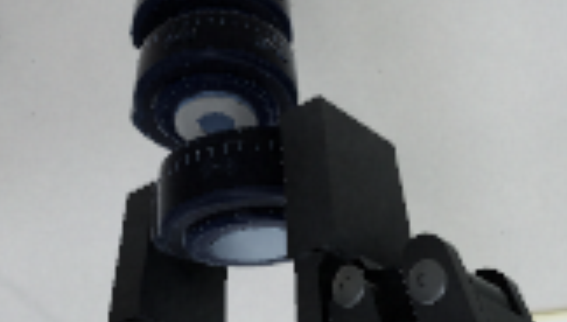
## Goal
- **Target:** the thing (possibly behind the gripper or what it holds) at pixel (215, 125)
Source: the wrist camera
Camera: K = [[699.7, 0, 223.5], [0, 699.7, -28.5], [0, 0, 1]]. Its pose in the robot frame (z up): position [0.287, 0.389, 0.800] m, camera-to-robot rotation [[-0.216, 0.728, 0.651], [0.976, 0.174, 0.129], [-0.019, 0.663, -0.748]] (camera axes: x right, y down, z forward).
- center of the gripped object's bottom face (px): x=247, y=169
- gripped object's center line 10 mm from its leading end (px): x=252, y=232
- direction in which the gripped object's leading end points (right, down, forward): [-0.05, -0.76, 0.64]
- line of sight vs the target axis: 54°
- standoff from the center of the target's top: 10.0 mm
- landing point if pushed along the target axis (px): x=246, y=118
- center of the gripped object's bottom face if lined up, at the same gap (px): x=214, y=176
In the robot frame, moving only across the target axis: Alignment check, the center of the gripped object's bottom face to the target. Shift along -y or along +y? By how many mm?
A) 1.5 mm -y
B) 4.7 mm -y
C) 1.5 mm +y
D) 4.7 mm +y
B
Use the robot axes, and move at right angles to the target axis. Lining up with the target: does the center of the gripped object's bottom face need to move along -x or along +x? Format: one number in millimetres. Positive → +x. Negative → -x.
3.1
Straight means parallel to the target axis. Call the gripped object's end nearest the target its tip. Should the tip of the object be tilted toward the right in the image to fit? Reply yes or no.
yes
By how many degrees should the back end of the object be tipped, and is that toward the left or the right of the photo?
4°, toward the left.
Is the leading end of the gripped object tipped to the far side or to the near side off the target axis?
near side
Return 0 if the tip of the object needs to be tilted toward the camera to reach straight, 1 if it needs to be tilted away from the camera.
1
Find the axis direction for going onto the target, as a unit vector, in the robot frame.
[0.00, 0.00, -1.00]
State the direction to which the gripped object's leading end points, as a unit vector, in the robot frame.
[-0.13, -0.10, -0.99]
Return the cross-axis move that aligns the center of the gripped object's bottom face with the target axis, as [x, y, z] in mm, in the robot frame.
[3.1, -4.7, 0.0]
